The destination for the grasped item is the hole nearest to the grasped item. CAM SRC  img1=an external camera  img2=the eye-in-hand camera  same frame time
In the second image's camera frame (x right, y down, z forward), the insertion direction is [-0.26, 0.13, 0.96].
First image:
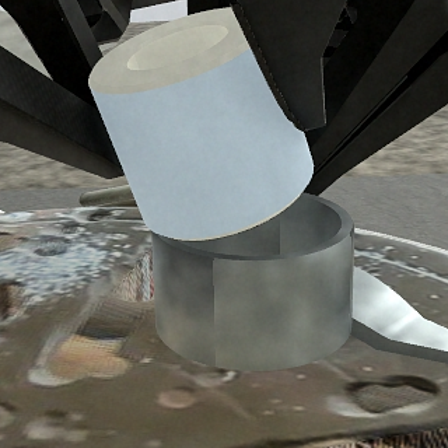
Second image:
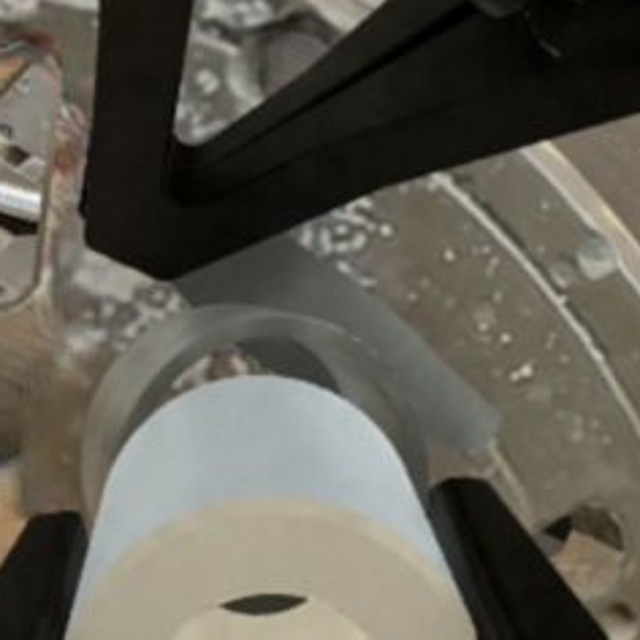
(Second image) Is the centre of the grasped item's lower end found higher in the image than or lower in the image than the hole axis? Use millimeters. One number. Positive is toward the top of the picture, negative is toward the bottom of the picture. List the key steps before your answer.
Leading end at (257, 525), hole at (275, 488)
Gap along the axis ≈ 6.0 mm
Pushed straight in, it lands at (242, 510)
Its miss has a component of 20.6 px toward the bottom of the picture
Scale that way ≈ 8.96 px/mm
Offset = 20.6 / 8.96 = 2.3 mm
So: -2.3
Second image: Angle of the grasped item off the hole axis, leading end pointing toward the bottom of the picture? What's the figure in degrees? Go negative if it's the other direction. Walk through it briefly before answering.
Leading end at (257, 525)
20 mm back along its center line: (265, 628)
If it were straight, that would be at (322, 584)
The difference has a component of 42.9 px toward the bottom of the picture
At about 11.66 px/mm, that's 42.9 / 11.66 = 3.7 mm
Its back end leans asin(3.7 / 20) = 11° that way, so its leading end points toward the top of the picture
So: -11
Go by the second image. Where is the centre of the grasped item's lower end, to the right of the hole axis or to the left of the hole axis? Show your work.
Leading end at (257, 525), hole at (275, 488)
Gap along the axis ≈ 6.0 mm
Pushed straight in, it lands at (242, 510)
Its miss has a component of 33.7 px to the left
Scale that way ≈ 8.26 px/mm
Offset = 33.7 / 8.26 = 4.1 mm
So: Left
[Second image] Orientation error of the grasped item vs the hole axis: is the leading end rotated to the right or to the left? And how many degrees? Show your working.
Leading end at (257, 525)
20 mm back along its center line: (265, 628)
If it were straight, that would be at (322, 584)
The difference has a component of 53.8 px to the left
At about 10.52 px/mm, that's 53.8 / 10.52 = 5.1 mm
Its back end leans asin(5.1 / 20) = 15° that way, so its leading end points to the right
So: 15° right
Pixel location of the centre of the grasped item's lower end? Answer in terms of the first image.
(229, 194)
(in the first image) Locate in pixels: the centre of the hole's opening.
(251, 220)
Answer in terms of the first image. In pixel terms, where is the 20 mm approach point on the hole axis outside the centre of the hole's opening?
(251, 122)
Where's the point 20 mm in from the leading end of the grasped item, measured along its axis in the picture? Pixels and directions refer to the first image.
(196, 103)
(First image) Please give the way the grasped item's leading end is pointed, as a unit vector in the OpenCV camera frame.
[0.33, 0.86, 0.40]
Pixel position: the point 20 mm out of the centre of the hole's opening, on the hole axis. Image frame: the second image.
(339, 536)
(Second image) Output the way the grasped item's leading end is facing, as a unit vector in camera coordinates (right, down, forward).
[0.00, -0.05, 1.00]
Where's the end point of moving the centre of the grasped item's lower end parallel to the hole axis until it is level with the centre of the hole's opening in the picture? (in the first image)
(229, 223)
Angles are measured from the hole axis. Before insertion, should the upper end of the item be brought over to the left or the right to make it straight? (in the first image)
right
